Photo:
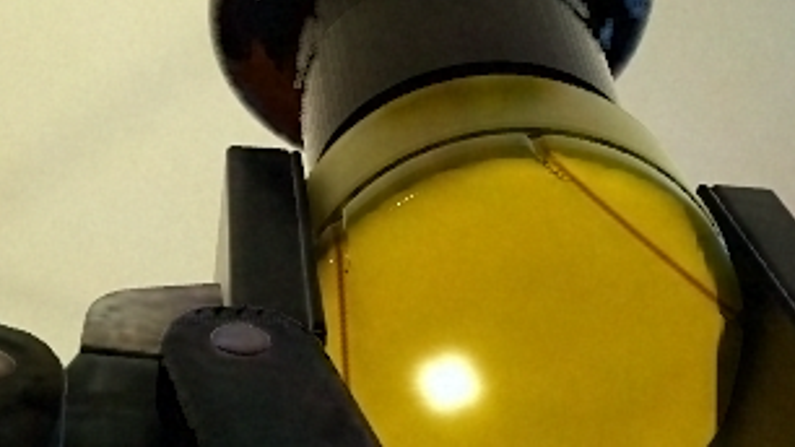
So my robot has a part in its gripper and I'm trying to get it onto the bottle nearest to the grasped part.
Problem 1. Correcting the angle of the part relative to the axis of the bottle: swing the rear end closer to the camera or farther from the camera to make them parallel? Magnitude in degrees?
18° farther
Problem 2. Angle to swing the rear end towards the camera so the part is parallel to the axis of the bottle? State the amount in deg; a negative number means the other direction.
-18
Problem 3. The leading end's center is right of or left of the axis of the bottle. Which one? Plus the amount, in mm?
0.4 mm left
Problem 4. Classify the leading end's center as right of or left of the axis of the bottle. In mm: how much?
0.4 mm left
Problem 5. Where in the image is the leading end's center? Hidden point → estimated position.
[488, 261]
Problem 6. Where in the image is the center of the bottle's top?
[472, 178]
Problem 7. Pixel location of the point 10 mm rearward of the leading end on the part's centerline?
[506, 319]
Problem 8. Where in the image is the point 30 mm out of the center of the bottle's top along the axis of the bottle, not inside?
[534, 432]
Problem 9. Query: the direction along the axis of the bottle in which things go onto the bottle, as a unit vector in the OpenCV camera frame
[-0.03, -0.65, 0.76]
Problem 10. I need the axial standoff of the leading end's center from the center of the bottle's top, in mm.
10.5
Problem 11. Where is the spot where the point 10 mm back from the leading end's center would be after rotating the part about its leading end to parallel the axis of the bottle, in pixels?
[509, 346]
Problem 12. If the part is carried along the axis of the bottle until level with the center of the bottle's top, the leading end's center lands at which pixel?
[469, 180]
